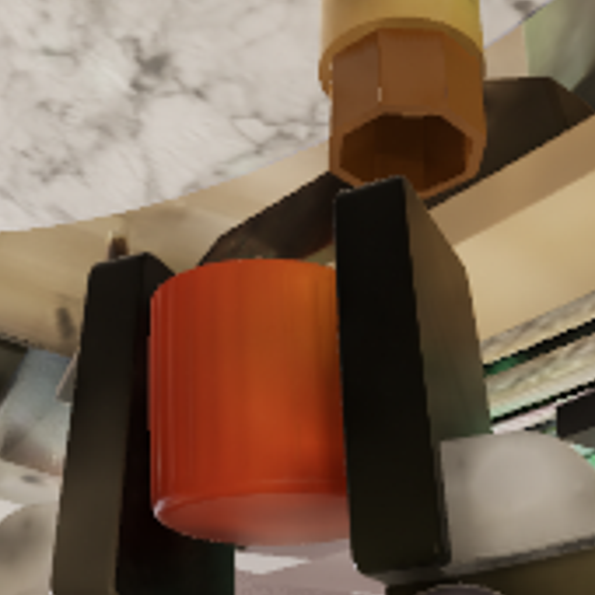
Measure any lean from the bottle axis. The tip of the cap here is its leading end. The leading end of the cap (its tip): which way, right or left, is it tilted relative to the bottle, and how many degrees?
Left, 3°

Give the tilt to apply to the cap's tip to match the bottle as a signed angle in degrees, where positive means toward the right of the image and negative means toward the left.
+3°

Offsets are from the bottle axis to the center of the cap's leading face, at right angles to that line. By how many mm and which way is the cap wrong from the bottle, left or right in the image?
14.2 mm left

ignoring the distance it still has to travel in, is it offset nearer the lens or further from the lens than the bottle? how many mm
nearer the lens, 1.9 mm

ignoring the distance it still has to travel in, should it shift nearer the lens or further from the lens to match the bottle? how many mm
further from the lens, 1.9 mm
